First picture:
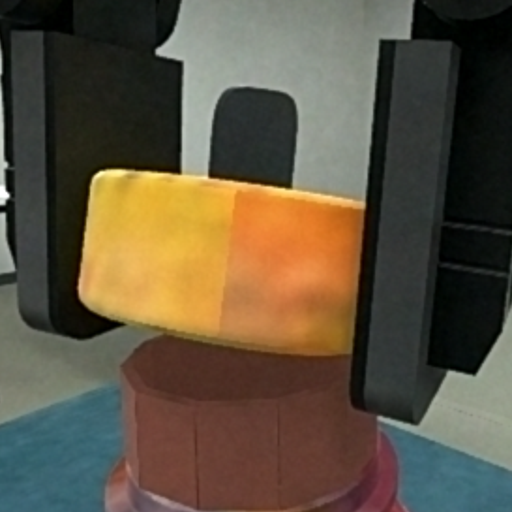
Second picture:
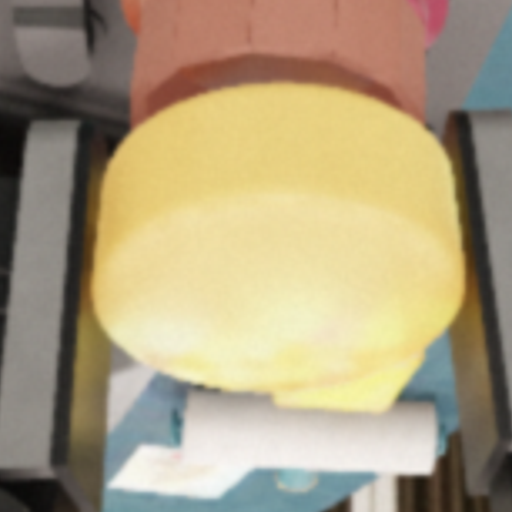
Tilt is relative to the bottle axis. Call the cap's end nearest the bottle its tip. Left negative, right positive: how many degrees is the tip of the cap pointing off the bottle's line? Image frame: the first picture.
-9.2°

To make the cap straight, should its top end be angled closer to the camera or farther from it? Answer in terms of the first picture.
It should be angled closer to the camera.

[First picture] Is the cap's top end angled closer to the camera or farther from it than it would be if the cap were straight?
It's angled farther from the camera.

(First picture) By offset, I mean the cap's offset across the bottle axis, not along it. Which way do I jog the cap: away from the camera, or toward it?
away

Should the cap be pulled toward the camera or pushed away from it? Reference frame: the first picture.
pushed

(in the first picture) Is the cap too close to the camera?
Yes.

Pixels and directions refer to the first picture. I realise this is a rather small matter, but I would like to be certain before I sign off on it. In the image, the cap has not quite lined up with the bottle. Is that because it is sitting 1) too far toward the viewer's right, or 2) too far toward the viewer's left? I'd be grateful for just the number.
2

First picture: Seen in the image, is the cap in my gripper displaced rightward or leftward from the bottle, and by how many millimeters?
Leftward, 0.7 mm
